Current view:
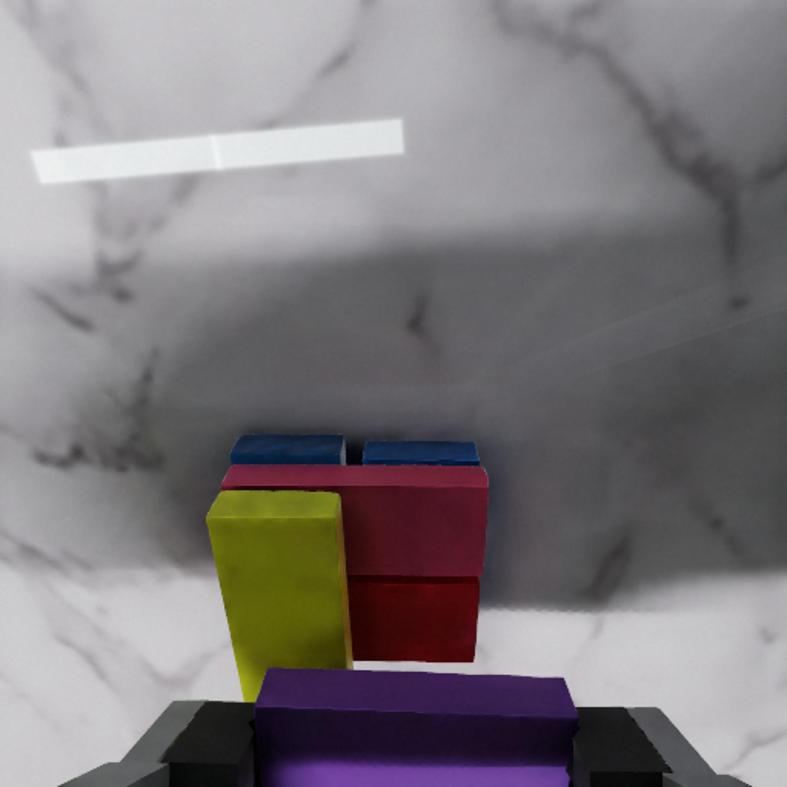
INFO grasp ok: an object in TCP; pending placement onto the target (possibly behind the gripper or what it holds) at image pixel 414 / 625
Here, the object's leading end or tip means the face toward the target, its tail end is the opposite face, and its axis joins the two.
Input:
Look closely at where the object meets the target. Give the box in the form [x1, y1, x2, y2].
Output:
[200, 387, 600, 787]
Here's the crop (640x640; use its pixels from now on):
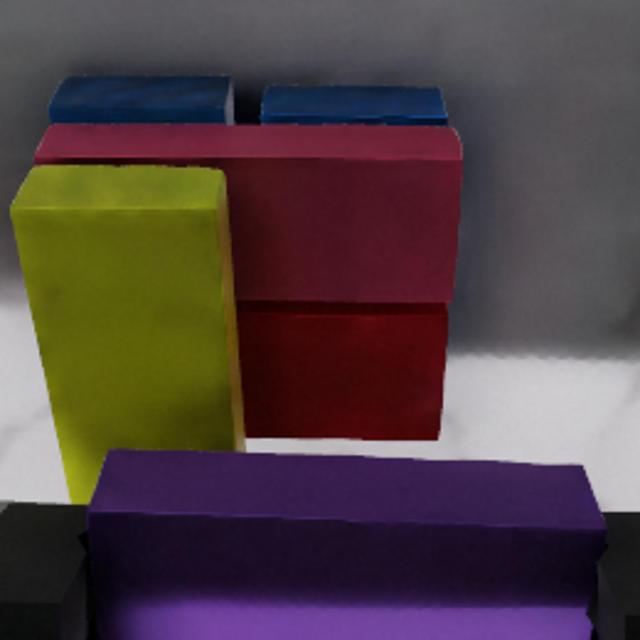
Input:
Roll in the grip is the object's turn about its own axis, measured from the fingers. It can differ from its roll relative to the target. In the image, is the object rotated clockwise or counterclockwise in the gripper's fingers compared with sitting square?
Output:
clockwise
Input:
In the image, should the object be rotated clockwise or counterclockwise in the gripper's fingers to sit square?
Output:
counterclockwise
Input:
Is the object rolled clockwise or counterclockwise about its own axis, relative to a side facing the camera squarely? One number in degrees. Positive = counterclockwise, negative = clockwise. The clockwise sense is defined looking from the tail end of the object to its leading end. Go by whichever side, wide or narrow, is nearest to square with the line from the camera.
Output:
-1
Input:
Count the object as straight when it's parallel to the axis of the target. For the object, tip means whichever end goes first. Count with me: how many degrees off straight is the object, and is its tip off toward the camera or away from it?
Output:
7 degrees, away from the camera.
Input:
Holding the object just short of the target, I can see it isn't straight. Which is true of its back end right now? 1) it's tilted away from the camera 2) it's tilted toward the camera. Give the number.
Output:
2
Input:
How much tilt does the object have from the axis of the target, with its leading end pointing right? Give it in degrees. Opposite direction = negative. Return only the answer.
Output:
0
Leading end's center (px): (341, 536)
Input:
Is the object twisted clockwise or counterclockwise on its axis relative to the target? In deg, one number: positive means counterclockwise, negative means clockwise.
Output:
-1
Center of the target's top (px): (343, 382)
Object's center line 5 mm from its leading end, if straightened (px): (341, 591)
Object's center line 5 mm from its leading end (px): (341, 586)
